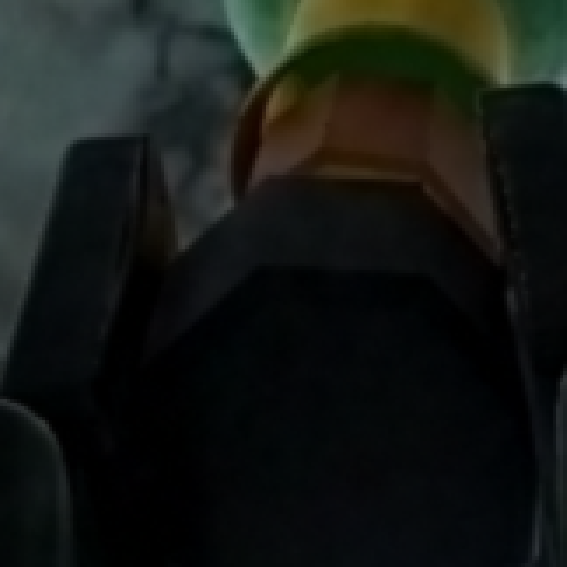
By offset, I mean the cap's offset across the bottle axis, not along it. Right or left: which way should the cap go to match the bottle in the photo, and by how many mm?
Right, 1 mm
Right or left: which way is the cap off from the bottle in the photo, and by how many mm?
Left, 1 mm
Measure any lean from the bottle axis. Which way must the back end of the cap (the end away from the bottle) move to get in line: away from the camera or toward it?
Away from the camera
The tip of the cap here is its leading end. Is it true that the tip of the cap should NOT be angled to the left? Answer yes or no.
yes
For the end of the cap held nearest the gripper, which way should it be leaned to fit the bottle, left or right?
left
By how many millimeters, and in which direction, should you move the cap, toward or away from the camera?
3 mm away from the camera
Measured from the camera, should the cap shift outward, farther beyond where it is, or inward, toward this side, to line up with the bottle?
Outward
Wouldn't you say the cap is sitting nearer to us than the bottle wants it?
Yes
